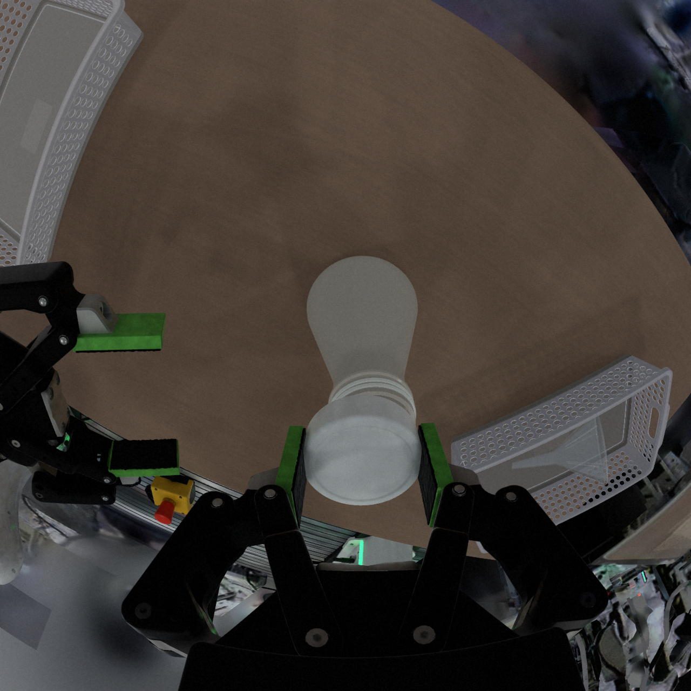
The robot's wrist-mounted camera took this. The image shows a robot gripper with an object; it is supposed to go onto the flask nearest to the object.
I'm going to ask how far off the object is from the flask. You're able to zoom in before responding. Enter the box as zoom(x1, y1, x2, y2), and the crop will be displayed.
zoom(310, 350, 480, 520)
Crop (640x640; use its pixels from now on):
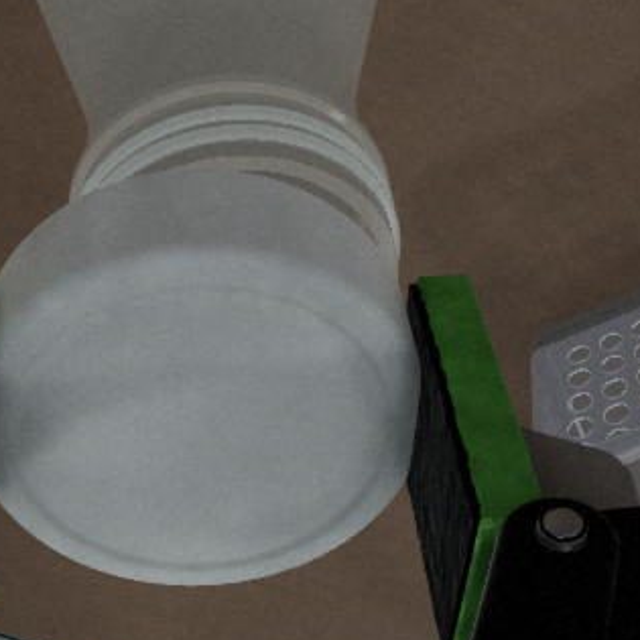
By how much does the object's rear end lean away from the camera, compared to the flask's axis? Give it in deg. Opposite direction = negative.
-6
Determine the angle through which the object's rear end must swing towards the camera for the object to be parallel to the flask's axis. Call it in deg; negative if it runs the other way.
-6
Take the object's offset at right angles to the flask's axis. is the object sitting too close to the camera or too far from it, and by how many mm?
too close to the camera, 3.6 mm
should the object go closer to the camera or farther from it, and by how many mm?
farther from the camera, 3.6 mm
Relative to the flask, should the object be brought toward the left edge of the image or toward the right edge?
It should be brought toward the right edge.
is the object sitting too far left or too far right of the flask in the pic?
too far left
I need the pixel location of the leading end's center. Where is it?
[195, 345]
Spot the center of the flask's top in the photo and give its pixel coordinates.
[238, 288]
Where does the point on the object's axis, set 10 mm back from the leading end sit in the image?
[197, 395]
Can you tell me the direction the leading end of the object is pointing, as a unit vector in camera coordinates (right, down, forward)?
[0.01, -0.38, 0.92]
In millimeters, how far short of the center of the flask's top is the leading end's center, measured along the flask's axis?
14.5 mm
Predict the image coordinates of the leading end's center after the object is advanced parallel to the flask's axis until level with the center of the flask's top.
[192, 271]
